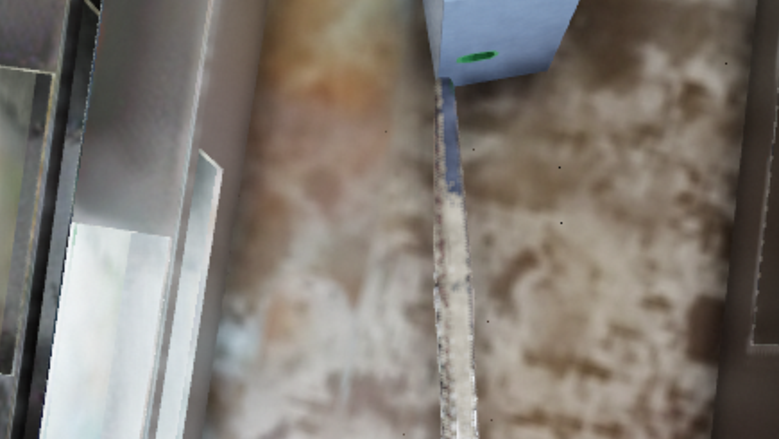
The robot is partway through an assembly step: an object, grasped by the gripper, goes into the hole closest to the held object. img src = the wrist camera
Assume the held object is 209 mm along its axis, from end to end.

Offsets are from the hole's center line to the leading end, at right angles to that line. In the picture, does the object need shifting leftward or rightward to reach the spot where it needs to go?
It needs shifting rightward.
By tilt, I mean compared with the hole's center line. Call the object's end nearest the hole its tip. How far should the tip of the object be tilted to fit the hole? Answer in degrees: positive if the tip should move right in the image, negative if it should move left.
-4.9°
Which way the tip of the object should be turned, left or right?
It should be turned to the left.
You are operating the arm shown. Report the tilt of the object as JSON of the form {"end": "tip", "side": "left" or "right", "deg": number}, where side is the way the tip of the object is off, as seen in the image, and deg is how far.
{"end": "tip", "side": "right", "deg": 4.9}
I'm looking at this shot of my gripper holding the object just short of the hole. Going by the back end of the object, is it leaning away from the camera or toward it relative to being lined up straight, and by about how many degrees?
Toward the camera, 21.2°
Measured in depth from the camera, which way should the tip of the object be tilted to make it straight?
Toward the camera
